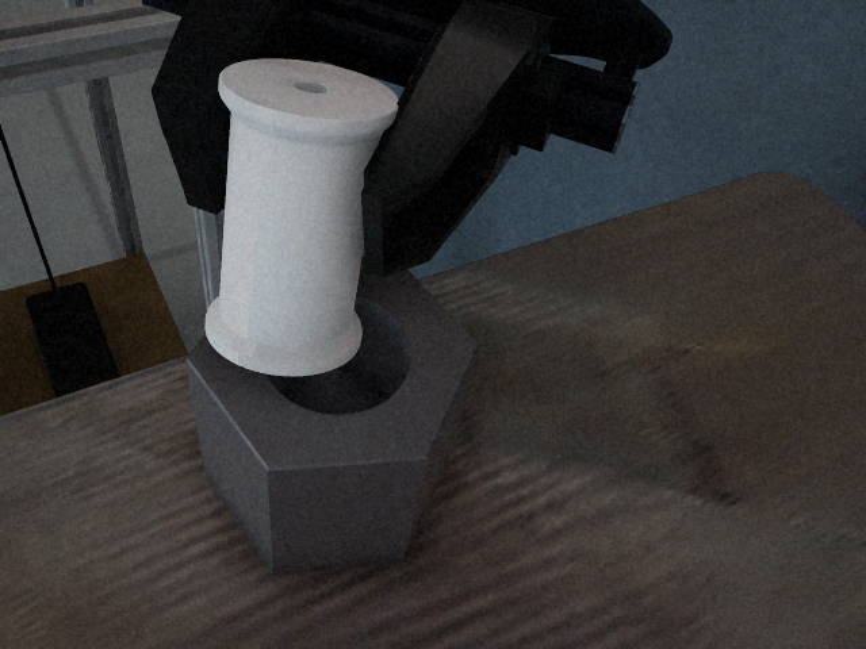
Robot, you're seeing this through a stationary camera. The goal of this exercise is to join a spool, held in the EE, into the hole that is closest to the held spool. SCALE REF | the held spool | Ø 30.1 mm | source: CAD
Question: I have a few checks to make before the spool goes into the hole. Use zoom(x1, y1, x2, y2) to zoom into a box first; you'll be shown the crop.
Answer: zoom(10, 0, 520, 510)
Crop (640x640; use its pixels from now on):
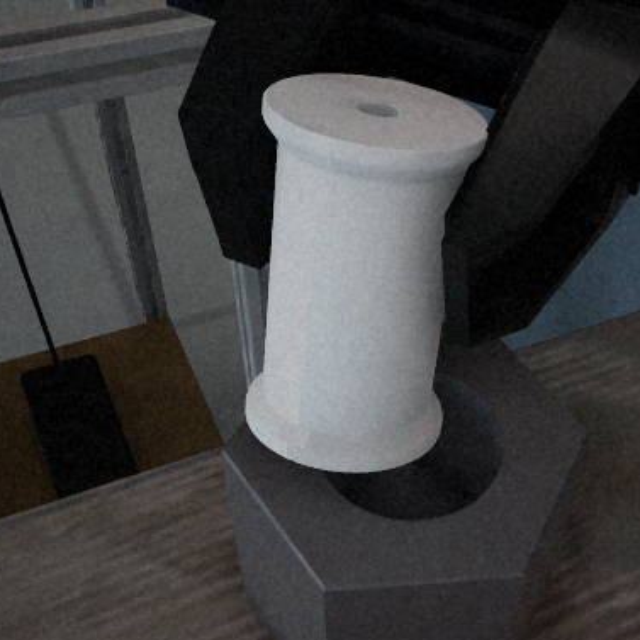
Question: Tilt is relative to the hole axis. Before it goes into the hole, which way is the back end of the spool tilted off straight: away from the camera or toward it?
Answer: The back end is tilted 20° away from the camera.
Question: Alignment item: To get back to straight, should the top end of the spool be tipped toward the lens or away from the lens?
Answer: The top end should be tipped 20° toward the lens.
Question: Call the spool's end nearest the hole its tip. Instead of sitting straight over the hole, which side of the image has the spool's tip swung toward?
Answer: Left
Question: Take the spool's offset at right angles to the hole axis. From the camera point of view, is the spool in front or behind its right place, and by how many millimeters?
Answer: In front, 2.8 mm
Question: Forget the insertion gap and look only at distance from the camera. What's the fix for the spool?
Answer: Move it away from the camera.
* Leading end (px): (344, 416)
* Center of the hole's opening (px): (411, 440)
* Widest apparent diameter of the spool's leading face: 196 px
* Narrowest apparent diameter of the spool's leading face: 106 px
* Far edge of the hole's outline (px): (411, 368)
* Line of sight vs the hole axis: 36 degrees
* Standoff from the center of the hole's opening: 10.0 mm
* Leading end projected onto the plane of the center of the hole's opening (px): (345, 453)
